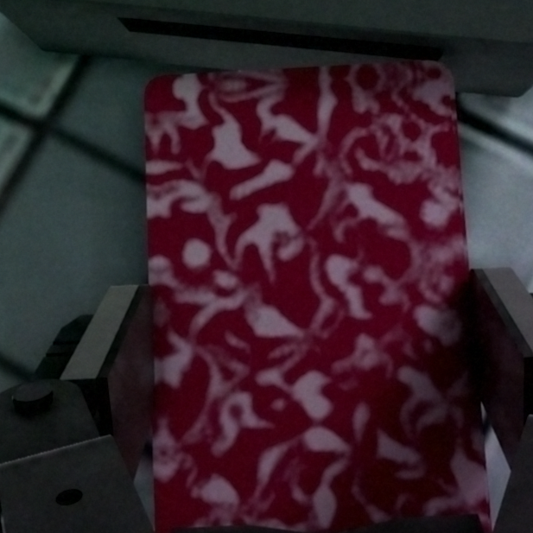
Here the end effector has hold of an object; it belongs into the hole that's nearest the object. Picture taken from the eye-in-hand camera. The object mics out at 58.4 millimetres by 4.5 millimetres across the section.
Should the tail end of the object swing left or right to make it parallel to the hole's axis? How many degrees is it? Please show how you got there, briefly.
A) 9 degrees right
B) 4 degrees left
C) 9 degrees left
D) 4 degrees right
Leading end at [298, 69]
50 mm back along its center line: [312, 338]
If it were straight, that would be at [269, 337]
The difference has a component of 42.4 px right
At about 5.54 px/mm, that's 42.4 / 5.54 = 7.7 mm
Its tail end leans asin(7.7 / 50) = 9° that way, so its leading end points left
Answer: C
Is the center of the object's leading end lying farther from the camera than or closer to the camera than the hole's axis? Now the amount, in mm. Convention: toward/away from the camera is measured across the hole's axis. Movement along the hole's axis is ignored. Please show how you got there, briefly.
Leading end at [298, 69], hole at [281, 39]
Gap along the axis ≈ 6.1 mm
Pushed straight in, it lands at [301, 39]
Its miss has a component of 2.8 px closer to the camera
Scale that way ≈ 1.49 px/mm
Offset = 2.8 / 1.49 = 1.9 mm
Answer: 1.9 mm closer
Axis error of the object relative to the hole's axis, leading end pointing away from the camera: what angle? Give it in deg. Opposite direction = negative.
0
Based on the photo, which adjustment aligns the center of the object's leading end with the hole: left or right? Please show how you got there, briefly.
Leading end at [298, 69], hole at [281, 39]
Gap along the axis ≈ 6.1 mm
Pushed straight in, it lands at [301, 39]
Its miss has a component of 20.6 px right
Scale that way ≈ 5.17 px/mm
Offset = 20.6 / 5.17 = 4.0 mm
Answer: left
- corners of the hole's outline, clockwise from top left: [115, 16], [446, 48], [438, 61], [125, 31]
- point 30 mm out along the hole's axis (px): [264, 192]
